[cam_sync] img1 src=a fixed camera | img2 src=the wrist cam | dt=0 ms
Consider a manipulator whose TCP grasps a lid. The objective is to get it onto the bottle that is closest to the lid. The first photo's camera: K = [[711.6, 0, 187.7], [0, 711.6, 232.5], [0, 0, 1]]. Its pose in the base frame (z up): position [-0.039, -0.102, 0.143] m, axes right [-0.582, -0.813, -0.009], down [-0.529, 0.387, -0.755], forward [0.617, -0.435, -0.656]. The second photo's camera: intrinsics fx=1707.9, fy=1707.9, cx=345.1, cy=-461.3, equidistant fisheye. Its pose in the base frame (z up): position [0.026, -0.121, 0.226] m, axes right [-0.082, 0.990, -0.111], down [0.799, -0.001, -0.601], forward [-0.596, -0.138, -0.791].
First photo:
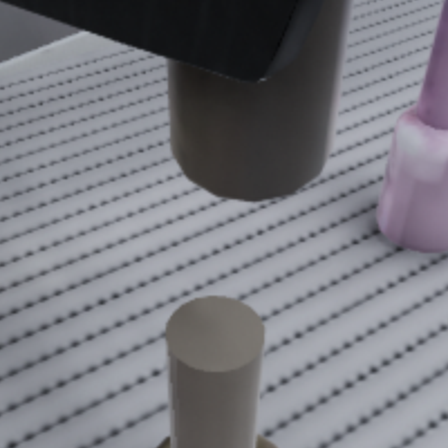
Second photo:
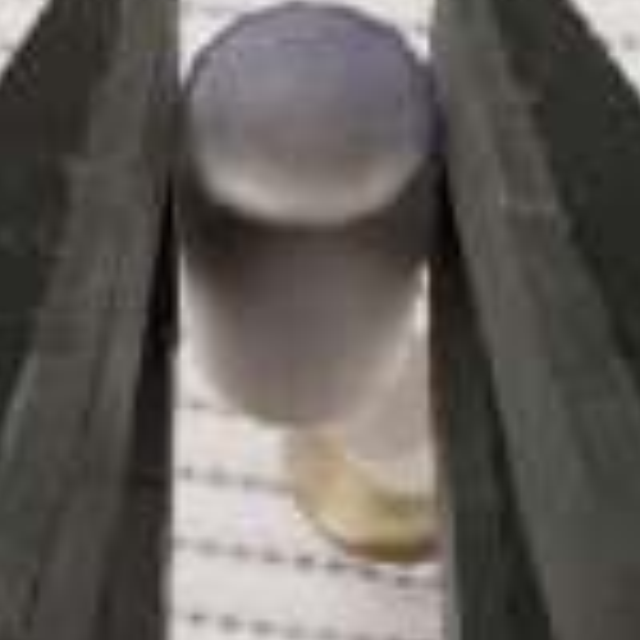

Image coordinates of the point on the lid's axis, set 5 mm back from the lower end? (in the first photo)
(252, 106)
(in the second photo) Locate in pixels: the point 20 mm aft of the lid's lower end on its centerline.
(303, 233)
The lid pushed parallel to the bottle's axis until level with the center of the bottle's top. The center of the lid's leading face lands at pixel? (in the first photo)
(240, 320)
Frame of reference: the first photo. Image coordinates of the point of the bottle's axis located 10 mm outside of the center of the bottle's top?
(216, 270)
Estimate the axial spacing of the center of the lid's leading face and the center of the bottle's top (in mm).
25 mm
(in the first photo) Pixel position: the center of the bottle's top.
(215, 331)
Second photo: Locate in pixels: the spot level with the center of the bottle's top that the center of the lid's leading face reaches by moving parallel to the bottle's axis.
(340, 384)
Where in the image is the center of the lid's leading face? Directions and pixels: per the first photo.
(251, 145)
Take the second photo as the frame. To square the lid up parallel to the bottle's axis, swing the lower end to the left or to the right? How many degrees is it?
Right, 8°
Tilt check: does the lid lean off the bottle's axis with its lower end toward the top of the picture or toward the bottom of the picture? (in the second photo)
Down
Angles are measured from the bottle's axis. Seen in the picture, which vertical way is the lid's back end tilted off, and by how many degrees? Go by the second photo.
Up, 7°
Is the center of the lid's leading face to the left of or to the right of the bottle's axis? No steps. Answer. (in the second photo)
Left
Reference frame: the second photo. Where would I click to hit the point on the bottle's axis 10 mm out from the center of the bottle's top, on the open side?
(369, 373)
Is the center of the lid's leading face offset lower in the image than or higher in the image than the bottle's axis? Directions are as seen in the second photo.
Higher
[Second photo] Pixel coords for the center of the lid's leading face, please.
(300, 331)
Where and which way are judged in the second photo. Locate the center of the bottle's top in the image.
(381, 392)
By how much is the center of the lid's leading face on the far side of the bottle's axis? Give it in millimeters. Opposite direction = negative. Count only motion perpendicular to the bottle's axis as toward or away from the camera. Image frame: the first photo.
2
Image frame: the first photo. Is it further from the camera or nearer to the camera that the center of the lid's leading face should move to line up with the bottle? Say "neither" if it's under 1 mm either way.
Nearer
